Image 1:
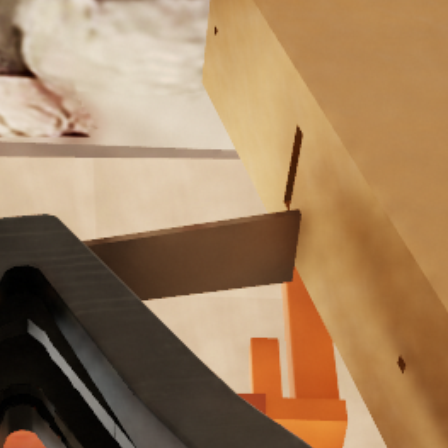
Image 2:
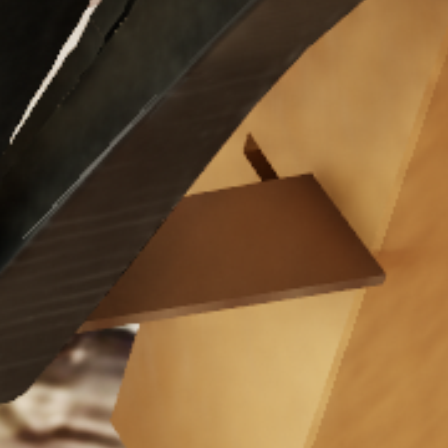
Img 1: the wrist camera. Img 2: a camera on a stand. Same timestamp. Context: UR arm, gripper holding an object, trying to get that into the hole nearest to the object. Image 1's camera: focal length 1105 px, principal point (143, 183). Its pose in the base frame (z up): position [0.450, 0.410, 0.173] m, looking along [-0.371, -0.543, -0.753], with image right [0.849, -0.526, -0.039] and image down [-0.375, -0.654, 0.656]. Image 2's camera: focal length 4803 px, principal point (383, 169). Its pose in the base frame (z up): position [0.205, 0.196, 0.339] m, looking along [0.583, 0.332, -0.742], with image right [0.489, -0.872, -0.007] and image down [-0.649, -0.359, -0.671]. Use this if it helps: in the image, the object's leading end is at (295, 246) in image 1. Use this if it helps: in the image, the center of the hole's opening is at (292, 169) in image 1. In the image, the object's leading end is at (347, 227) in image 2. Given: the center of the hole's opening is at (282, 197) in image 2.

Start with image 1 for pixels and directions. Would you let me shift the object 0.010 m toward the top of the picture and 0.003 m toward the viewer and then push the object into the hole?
Not yet. Twist the object 2 degrees clockwise, as seen from its tail end. Then make that move, and guide it straight in.
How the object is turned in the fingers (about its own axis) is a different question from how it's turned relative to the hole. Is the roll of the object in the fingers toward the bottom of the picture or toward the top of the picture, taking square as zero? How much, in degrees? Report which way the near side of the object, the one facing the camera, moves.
Up, 1 degree
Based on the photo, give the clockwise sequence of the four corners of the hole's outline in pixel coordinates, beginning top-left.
(297, 123), (303, 134), (289, 212), (283, 201)
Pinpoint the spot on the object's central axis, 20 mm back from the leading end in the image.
(146, 268)
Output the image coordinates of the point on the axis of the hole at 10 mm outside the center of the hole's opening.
(218, 179)
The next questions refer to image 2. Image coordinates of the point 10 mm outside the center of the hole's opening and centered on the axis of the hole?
(166, 214)
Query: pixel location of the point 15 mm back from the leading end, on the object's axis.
(171, 260)
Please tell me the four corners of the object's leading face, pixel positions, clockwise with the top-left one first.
(312, 172), (386, 274), (383, 284), (309, 182)
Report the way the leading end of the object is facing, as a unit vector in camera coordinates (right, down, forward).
[0.86, -0.15, 0.49]
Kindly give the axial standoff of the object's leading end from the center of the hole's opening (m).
0.000 m
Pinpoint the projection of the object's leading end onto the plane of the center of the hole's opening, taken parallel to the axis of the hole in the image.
(349, 227)
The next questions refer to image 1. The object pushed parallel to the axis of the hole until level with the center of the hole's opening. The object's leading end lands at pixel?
(297, 246)
